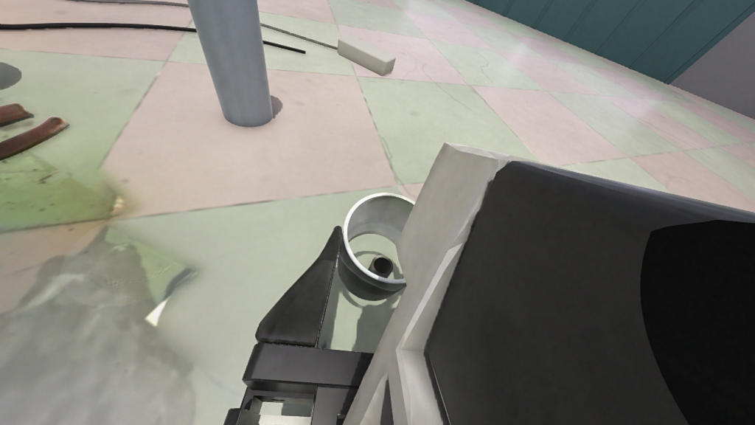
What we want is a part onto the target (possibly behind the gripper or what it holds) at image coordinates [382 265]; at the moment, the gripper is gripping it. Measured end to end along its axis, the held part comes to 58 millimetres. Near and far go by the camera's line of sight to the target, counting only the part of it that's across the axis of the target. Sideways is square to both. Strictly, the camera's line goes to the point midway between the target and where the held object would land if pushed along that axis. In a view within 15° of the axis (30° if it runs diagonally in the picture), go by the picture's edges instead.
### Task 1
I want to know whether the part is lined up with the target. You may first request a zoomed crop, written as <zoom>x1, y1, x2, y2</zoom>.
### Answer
<zoom>320, 210, 440, 330</zoom>
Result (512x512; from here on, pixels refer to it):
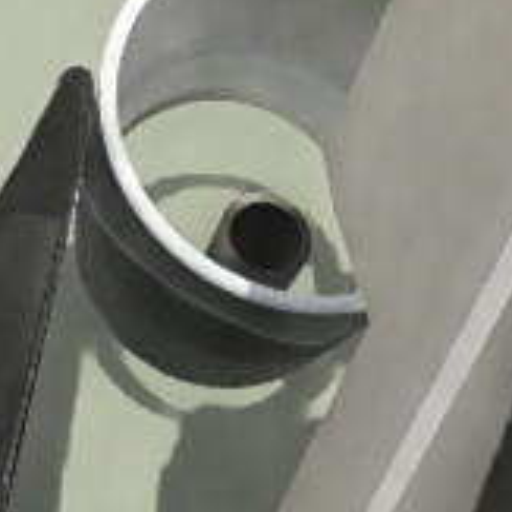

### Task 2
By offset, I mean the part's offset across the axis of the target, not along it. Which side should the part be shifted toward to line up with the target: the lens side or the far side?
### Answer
the far side

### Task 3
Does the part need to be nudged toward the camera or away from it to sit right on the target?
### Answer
Away from it

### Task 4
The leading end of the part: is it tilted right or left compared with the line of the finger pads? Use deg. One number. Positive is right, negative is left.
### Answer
+0.1

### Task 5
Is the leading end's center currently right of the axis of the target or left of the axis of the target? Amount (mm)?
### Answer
left, 7 mm

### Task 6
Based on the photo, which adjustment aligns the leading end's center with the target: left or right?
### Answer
right

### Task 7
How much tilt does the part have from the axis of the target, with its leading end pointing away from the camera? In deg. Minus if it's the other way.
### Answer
+7.8

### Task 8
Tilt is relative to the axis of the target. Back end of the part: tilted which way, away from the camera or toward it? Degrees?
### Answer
Toward the camera, 7.8°

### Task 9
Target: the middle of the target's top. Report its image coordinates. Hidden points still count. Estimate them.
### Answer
(266, 235)

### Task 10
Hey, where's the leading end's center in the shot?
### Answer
(224, 229)

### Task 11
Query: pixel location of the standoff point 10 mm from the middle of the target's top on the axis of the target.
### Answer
(279, 211)

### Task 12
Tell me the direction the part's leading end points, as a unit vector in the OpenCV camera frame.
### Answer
[-0.21, 0.48, 0.85]

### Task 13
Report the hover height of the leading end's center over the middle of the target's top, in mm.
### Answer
6 mm

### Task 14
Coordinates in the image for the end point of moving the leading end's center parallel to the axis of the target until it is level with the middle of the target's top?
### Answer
(218, 242)
